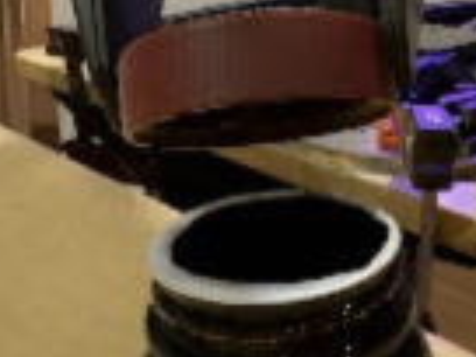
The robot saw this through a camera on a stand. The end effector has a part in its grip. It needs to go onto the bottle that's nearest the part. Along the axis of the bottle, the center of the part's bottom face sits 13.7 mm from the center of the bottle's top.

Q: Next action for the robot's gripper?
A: Swing the part's upper end 2° to the right and 26° nearer to the camera, pivoting on its leading end. Move the part 9.5 mm nearer to the camera. Then slide it straight on.

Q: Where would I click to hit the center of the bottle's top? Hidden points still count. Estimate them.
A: [274, 236]

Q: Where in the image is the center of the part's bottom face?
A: [264, 126]

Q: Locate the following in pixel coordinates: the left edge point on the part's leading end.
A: [125, 141]

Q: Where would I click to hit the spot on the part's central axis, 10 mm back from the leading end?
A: [256, 60]

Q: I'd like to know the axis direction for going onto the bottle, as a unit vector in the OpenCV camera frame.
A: [0.04, 0.93, 0.37]

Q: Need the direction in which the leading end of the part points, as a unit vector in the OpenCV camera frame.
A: [0.12, 0.99, -0.06]

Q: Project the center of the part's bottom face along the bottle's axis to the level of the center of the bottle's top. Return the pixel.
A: [271, 210]
